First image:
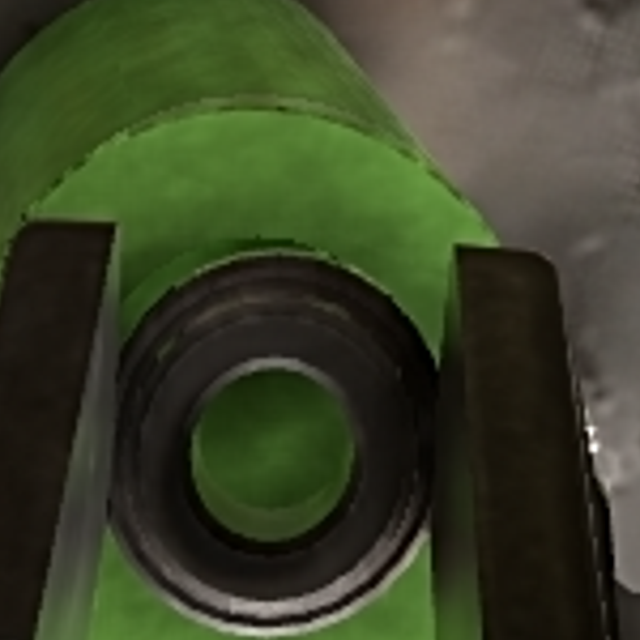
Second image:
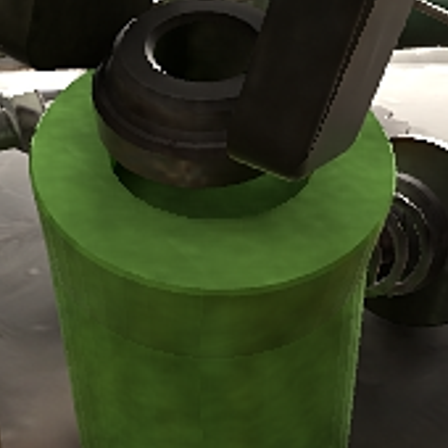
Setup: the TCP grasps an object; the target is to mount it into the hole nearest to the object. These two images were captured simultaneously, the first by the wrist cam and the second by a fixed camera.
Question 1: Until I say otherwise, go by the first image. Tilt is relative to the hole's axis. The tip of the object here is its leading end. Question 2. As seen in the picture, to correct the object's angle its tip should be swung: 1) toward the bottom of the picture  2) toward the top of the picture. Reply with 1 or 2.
2
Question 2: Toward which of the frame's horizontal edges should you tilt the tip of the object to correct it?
Toward the top edge
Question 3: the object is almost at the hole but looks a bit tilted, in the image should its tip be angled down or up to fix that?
its tip should be angled up.
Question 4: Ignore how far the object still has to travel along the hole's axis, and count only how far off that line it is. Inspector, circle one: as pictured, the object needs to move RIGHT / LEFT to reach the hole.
Left
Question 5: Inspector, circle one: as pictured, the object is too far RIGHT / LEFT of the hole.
Right
